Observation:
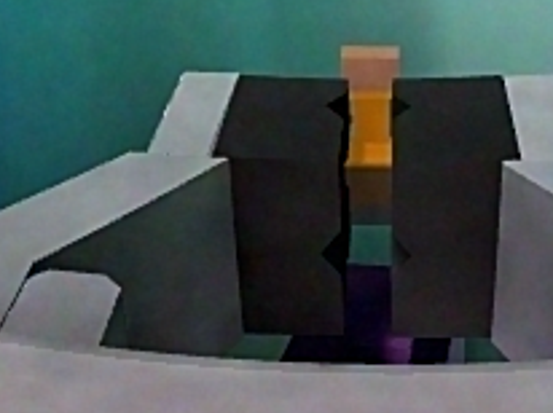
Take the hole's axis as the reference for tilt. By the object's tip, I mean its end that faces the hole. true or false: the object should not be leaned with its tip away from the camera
true
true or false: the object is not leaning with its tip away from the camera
false
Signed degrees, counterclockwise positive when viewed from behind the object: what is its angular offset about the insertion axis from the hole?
+8
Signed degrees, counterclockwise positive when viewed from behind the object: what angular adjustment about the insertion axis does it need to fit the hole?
-8
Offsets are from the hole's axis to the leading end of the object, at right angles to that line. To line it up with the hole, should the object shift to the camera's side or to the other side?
the camera's side
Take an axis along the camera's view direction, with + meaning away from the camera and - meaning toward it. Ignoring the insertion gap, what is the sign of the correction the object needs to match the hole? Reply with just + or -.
-
